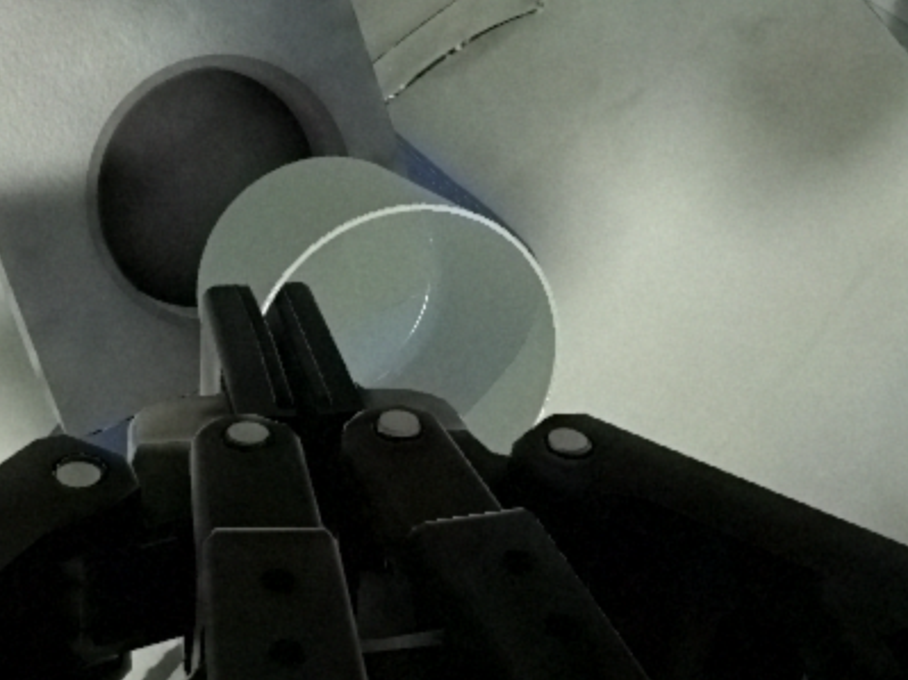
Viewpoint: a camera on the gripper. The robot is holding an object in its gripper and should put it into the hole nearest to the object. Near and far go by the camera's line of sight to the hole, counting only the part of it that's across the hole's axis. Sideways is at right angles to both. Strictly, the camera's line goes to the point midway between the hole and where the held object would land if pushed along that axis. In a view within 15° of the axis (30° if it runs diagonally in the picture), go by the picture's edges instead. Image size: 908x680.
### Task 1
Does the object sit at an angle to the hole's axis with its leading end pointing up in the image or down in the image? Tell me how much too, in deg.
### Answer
8.0° up

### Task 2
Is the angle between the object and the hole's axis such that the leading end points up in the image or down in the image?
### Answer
up

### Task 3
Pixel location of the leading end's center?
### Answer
(321, 281)

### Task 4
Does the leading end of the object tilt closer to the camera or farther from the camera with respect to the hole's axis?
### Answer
farther

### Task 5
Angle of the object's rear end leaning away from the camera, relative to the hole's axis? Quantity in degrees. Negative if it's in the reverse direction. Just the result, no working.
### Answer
-2.9

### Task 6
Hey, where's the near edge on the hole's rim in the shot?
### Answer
(105, 149)

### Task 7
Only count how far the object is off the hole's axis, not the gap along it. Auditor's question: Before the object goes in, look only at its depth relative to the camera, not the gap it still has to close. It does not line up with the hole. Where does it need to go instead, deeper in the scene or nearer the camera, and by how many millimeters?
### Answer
Nearer the camera, 18.3 mm

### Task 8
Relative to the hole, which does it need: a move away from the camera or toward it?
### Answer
toward

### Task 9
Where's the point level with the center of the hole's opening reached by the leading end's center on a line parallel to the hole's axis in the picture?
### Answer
(294, 269)

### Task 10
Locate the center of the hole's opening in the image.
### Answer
(223, 194)

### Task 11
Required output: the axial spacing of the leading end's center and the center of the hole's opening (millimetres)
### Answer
14.1

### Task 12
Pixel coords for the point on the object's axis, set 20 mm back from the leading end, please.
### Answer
(353, 314)

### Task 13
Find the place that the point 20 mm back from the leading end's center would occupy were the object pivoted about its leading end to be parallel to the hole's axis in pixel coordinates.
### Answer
(365, 300)
